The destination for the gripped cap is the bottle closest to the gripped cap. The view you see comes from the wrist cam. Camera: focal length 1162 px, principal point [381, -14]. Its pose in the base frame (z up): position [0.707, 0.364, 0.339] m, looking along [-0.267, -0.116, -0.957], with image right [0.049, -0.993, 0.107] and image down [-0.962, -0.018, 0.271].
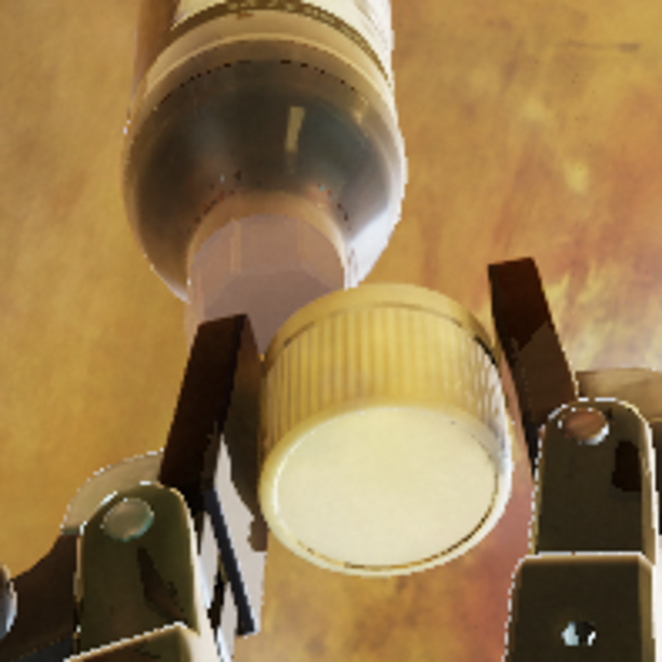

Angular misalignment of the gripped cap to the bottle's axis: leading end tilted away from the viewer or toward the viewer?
Toward

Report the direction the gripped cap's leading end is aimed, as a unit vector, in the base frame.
[0.18, -0.04, -0.98]

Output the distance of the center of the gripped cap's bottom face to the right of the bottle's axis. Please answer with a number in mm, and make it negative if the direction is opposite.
14.0

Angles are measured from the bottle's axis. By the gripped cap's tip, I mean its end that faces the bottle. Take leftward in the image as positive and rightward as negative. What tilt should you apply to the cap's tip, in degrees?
4°

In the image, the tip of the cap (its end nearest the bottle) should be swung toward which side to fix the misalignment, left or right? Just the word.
left

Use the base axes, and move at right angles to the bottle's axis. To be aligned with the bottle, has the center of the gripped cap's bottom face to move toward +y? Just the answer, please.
Yes

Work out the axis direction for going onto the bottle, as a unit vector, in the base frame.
[0.00, 0.00, -1.00]

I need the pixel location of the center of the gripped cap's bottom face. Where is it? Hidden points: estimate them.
[379, 376]

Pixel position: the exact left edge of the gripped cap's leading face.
[259, 387]

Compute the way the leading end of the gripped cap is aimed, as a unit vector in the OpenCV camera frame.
[-0.06, -0.44, 0.90]

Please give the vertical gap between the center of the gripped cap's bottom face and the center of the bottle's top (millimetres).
10.1 mm

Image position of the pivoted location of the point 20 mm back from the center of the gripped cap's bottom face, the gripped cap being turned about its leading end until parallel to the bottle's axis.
[396, 473]

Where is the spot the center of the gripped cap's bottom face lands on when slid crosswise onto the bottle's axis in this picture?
[278, 384]

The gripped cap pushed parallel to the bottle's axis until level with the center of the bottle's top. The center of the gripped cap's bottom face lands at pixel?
[372, 336]
